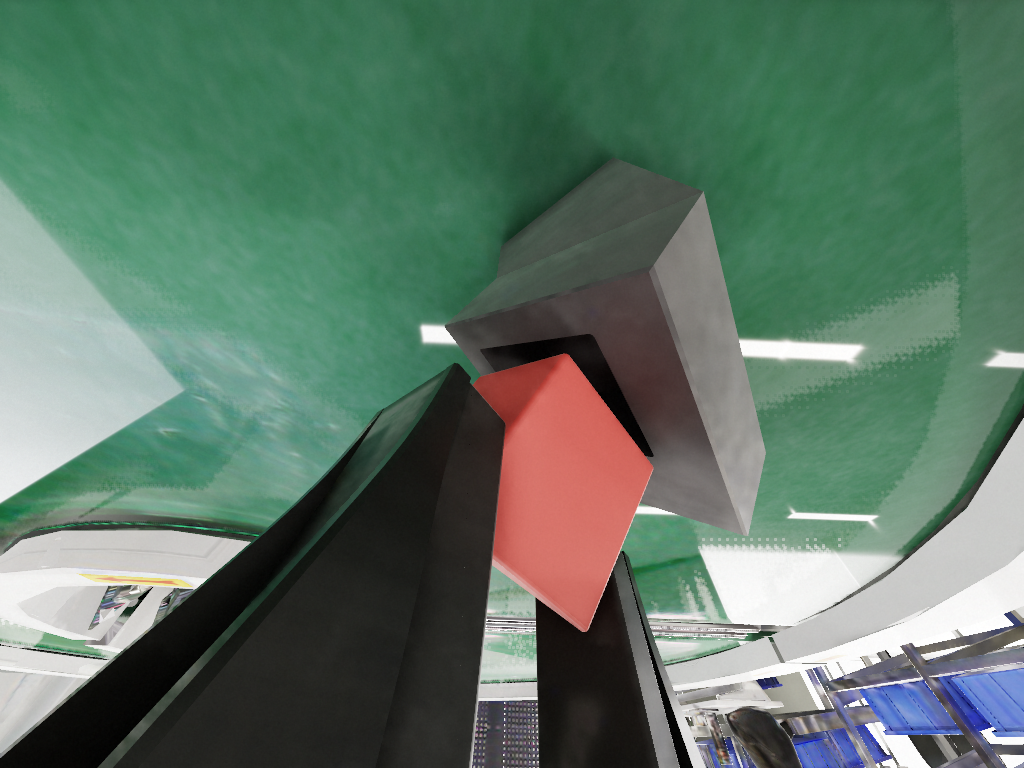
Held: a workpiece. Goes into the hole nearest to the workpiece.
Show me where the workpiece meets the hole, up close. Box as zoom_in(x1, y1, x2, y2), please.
zoom_in(370, 220, 730, 580)
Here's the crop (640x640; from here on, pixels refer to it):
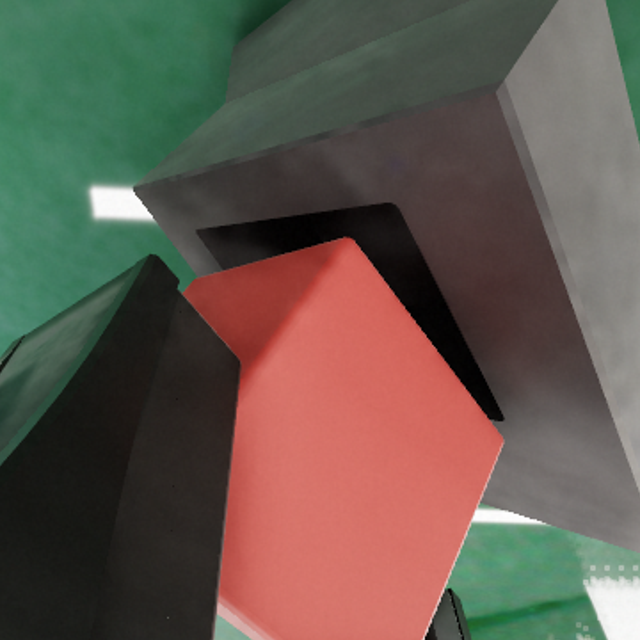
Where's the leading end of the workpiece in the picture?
(334, 349)
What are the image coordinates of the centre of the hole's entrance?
(338, 319)
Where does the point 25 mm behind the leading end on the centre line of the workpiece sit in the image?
(235, 502)
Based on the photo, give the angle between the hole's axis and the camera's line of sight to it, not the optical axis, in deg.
59 deg
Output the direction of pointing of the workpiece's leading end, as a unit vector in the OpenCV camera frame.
[0.55, -0.69, 0.47]
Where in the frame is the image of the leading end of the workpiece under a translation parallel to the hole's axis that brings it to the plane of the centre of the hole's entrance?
(346, 331)
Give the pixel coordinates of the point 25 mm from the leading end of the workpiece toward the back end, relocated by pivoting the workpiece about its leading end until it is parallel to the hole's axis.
(233, 500)
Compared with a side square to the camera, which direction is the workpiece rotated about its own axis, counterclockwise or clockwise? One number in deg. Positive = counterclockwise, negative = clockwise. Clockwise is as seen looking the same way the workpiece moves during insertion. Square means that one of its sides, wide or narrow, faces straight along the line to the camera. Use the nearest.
-33
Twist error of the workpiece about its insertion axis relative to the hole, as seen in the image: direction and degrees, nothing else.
counterclockwise 9°
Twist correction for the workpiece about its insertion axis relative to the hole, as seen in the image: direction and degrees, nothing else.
clockwise 9°
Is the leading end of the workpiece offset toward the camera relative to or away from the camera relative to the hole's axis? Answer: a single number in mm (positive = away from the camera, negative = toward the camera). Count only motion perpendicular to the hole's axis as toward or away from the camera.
2
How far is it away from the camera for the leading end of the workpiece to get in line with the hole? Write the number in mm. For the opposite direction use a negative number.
-2
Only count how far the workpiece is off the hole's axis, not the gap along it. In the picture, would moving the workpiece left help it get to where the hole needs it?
Yes
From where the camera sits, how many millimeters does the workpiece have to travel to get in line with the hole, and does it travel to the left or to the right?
2 mm, to the left
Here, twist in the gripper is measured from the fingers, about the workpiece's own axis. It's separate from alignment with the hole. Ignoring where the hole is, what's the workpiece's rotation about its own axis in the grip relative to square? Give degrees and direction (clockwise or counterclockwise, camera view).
5° counterclockwise
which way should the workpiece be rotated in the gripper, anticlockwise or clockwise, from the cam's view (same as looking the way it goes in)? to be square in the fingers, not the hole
clockwise
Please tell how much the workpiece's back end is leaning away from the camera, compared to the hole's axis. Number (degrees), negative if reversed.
0
